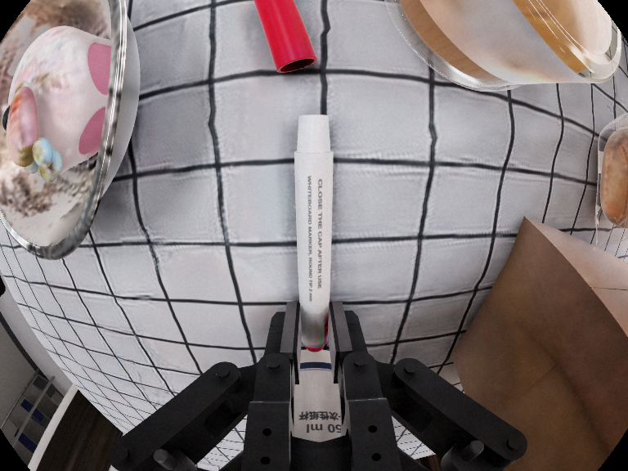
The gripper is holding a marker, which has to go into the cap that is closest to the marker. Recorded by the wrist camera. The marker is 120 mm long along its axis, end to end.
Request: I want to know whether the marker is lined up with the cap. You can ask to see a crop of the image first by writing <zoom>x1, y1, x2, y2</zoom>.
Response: <zoom>190, 0, 430, 240</zoom>
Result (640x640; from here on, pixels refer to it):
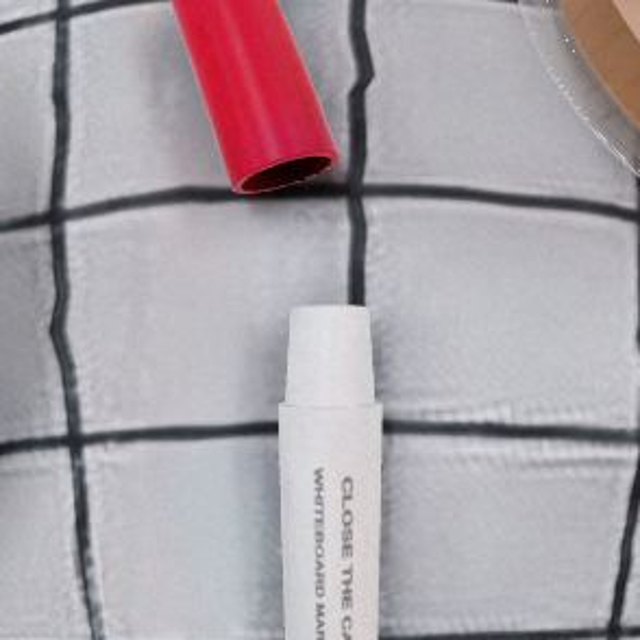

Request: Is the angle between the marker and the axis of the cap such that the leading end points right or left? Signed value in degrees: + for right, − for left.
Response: 17

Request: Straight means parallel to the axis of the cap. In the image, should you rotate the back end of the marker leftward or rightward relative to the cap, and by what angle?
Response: Rightward, 17°

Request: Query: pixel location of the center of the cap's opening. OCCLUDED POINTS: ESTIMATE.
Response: (286, 173)

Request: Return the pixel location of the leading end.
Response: (329, 307)

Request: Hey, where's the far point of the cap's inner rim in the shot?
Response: (289, 183)

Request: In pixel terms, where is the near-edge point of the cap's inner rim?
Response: (282, 162)

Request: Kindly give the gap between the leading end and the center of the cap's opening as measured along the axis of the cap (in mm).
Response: 21.1

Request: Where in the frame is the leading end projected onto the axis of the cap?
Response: (330, 306)

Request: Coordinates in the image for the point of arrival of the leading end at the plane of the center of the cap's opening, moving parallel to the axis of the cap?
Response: (285, 173)

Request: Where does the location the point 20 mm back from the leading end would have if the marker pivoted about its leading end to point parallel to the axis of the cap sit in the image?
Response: (370, 437)
